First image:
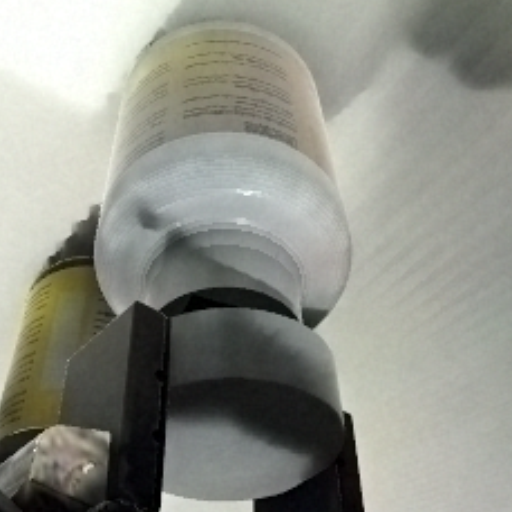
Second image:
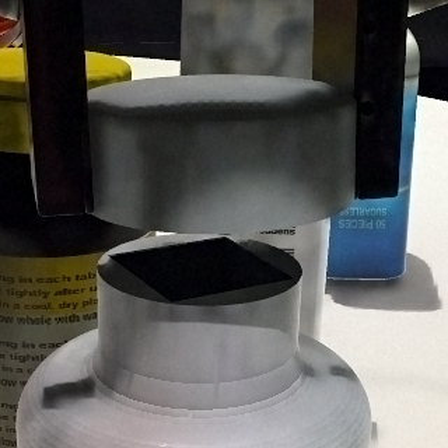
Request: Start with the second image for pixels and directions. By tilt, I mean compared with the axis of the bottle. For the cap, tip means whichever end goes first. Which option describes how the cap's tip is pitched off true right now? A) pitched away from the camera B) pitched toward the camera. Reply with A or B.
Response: B

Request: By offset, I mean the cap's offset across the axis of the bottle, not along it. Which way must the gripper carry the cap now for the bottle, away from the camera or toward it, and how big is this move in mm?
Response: Away from the camera, 2.4 mm.

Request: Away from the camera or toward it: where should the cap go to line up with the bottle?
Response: Away from it

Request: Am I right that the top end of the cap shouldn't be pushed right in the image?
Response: No

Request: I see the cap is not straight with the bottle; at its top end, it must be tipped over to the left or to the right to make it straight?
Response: It must be tipped to the right.

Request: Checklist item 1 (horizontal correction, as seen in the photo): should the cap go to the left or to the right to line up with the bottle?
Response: Left
